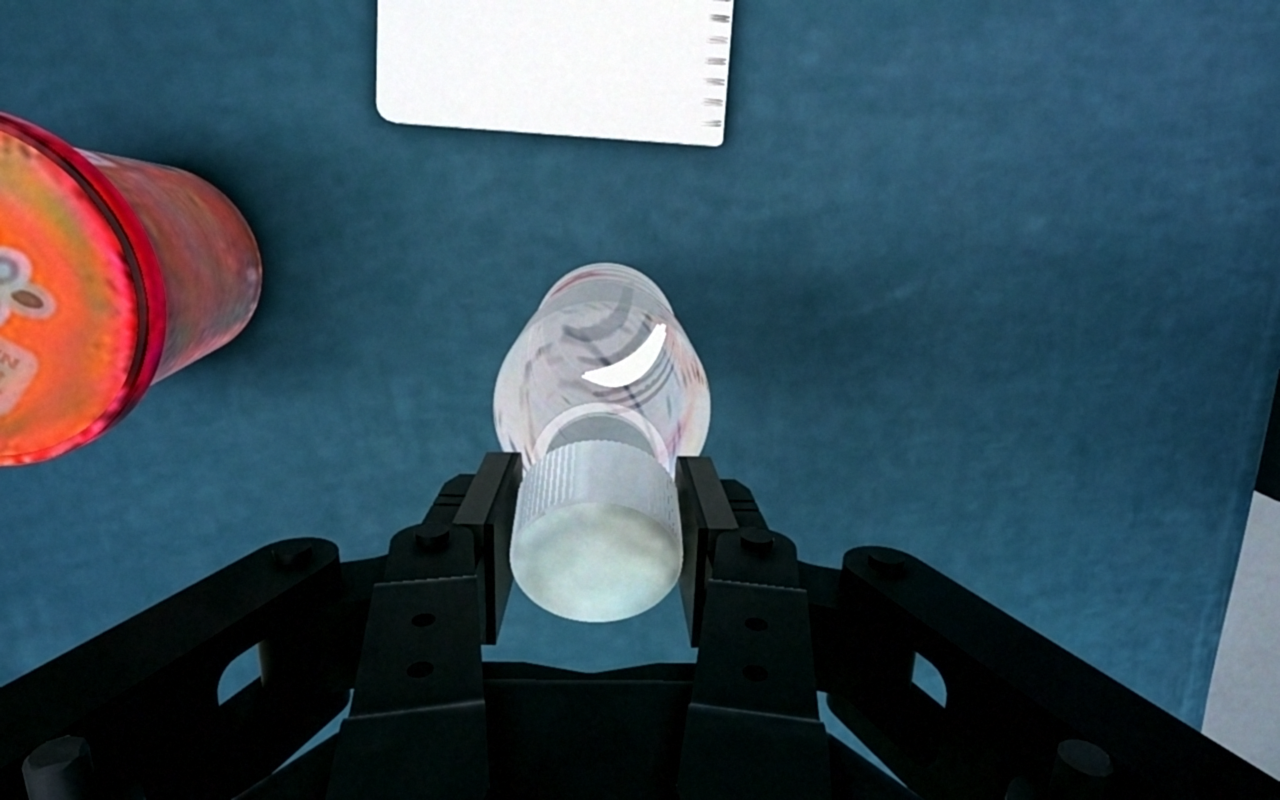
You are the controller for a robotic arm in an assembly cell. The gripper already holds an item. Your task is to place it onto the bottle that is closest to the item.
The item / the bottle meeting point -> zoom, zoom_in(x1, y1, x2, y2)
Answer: zoom_in(480, 300, 770, 590)
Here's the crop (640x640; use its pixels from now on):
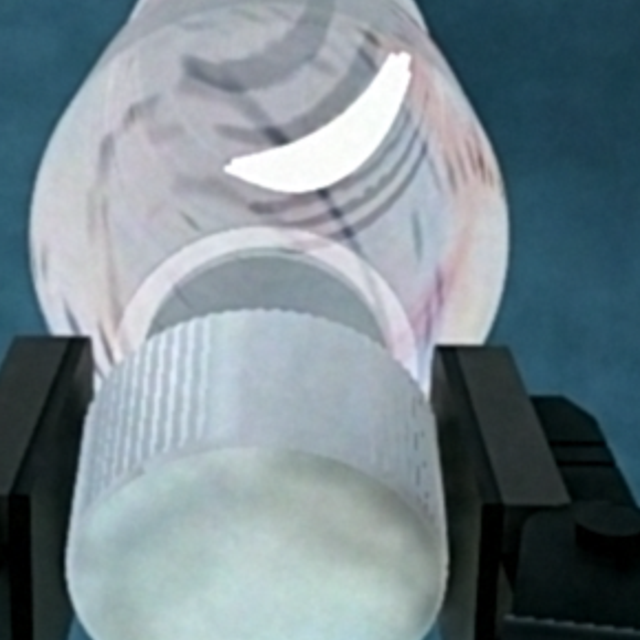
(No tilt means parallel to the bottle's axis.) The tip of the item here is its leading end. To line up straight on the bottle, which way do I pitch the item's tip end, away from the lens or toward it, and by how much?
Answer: Away from the lens, 19°
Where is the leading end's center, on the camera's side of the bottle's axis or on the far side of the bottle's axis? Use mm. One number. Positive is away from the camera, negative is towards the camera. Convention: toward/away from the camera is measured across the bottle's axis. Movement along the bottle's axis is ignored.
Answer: -0.2
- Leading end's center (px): (261, 448)
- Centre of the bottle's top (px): (264, 375)
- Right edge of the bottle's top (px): (419, 381)
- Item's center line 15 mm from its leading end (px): (258, 565)
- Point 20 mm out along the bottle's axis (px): (261, 450)
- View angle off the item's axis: 41°
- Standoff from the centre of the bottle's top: 20.0 mm
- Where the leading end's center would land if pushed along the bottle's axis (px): (264, 374)
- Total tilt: 19°
